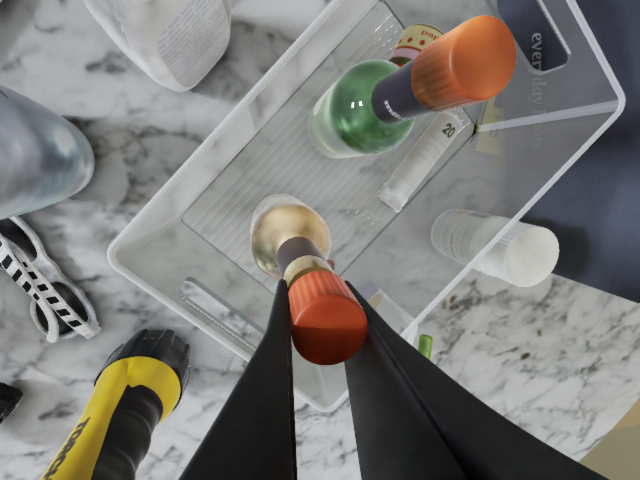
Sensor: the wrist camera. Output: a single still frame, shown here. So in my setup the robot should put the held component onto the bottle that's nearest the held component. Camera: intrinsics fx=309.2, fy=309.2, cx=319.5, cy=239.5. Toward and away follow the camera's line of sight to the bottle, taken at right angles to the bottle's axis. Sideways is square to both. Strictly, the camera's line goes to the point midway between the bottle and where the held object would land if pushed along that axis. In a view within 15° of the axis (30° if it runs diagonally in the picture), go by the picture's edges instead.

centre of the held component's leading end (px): (318,301)
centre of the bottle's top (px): (314,292)
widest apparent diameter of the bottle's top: 55 px
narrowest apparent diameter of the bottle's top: 50 px
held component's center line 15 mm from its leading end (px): (326,321)
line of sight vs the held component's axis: 26°
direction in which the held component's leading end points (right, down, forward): [-0.18, -0.22, 0.96]
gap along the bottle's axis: 3.7 mm
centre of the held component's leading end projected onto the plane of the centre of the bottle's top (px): (316,297)

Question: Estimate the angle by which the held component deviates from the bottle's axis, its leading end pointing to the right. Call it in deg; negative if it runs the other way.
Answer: 1

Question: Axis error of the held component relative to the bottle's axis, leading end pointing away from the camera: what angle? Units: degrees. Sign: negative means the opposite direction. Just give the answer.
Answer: 0

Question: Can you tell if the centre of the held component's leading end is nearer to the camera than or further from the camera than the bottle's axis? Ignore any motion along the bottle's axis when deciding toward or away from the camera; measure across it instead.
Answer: further
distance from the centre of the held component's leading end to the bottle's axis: 2.2 mm
